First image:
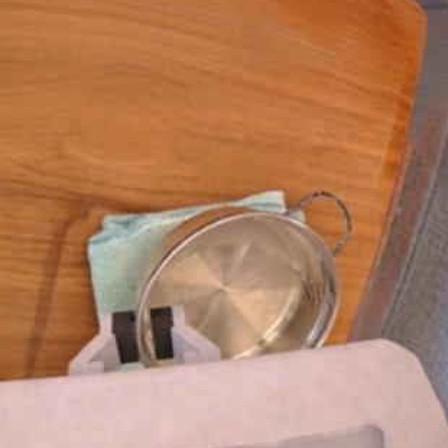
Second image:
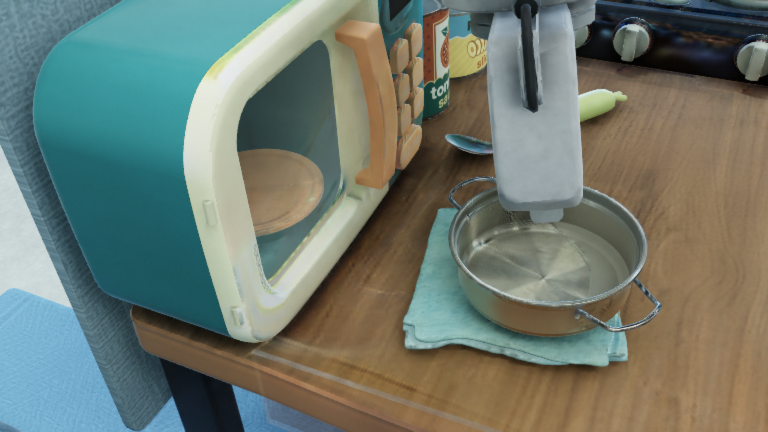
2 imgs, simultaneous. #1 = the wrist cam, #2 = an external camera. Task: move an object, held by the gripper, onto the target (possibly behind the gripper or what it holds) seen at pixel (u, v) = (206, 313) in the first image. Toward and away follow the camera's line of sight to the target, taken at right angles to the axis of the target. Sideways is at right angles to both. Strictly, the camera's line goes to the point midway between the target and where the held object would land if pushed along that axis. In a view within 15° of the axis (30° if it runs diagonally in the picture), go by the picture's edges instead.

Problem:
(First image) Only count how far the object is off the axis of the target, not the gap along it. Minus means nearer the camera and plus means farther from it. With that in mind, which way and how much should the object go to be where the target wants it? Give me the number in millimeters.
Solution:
+9.0 mm

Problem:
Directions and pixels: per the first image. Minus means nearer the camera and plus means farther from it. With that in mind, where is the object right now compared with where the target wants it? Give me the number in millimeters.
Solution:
-9.0 mm

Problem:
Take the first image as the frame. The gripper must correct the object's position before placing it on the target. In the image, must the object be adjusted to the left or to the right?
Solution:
To the left

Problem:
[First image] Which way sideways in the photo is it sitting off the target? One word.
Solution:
right

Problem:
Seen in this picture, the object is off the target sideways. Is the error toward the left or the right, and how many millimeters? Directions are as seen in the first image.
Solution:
Toward the right, 13.6 mm
